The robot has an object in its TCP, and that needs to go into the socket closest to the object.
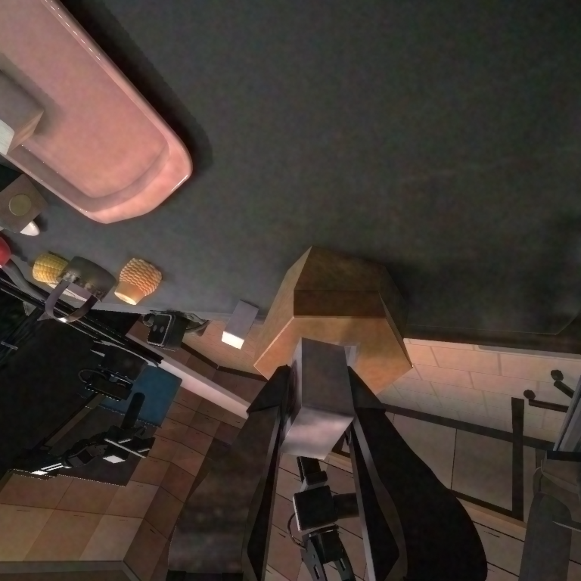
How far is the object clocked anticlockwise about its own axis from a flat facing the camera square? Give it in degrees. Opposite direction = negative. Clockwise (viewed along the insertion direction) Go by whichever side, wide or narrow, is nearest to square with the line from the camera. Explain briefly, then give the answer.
Across its leading end, its midline runs from [290, 360] to [330, 369]
Square to the camera, that would run from [289, 365] to [331, 364]
So it's rolled about 19° clockwise
So: -19

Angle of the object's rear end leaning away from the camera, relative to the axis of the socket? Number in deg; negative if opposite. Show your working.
If it were straight, the object would be seen about 53° from end-on
It's seen about 50° from end-on
Its rear end leans 53 - 50 = 3° nearer to the camera, so its leading end points further from the camera
So: -3

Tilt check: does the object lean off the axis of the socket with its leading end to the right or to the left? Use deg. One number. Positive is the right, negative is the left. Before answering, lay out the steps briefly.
Leading end at [310, 365]
30 mm back along its center line: [312, 420]
If it were straight, that would be at [313, 422]
The difference has a component of 0.3 px to the left
At about 2.36 px/mm, that's 0.3 / 2.36 = 0.1 mm
Its rear end leans asin(0.1 / 30) = 0° that way
So: 0

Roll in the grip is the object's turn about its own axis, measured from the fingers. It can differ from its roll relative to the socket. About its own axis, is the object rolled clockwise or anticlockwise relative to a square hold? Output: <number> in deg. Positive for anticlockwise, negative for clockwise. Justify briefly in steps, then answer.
Across its leading end, its midline runs from [290, 360] to [330, 369]
Square in the fingers, that would run from [289, 364] to [331, 365]
So it's rolled about 17° clockwise
So: -17

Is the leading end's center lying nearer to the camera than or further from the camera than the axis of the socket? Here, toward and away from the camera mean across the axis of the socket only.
Nearer

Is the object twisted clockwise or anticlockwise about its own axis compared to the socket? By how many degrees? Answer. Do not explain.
Clockwise, 15 degrees

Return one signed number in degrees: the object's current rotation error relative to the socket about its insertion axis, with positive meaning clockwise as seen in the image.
15

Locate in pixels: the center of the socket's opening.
[333, 367]

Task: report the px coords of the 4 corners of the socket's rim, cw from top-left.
[314, 345], [357, 345], [349, 386], [311, 386]

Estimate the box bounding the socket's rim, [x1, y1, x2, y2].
[311, 345, 357, 386]

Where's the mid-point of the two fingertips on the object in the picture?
[314, 384]

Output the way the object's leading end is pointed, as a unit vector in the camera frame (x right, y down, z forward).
[0.03, -0.58, 0.81]

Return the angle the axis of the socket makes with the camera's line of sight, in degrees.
53 degrees

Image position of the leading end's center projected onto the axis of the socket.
[335, 390]

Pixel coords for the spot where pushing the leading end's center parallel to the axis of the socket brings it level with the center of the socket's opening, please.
[309, 341]
